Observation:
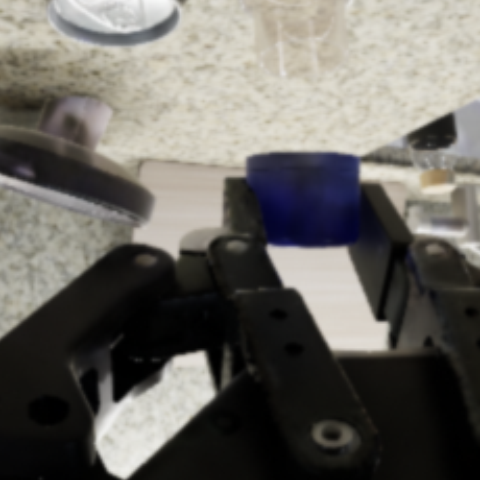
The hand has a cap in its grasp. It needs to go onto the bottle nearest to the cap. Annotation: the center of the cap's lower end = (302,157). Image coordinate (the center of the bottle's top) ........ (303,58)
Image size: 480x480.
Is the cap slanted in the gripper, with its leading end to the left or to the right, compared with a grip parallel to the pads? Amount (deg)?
Left, 1°
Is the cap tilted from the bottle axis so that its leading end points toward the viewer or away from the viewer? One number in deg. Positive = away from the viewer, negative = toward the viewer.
-10
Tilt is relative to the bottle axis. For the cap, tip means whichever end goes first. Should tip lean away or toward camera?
away
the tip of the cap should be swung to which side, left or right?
left
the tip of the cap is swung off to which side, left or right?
right
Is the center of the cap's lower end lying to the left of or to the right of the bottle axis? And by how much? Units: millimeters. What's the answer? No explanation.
Left, 2.1 mm
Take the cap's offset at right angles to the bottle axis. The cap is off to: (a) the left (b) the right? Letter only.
a
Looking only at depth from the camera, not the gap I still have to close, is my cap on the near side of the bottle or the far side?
It's on the far side.
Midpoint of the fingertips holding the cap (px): (297,211)
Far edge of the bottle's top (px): (304,78)
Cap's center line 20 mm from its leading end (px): (302,233)
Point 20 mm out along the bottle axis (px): (309,129)
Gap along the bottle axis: 25.1 mm
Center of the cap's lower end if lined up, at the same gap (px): (310,148)
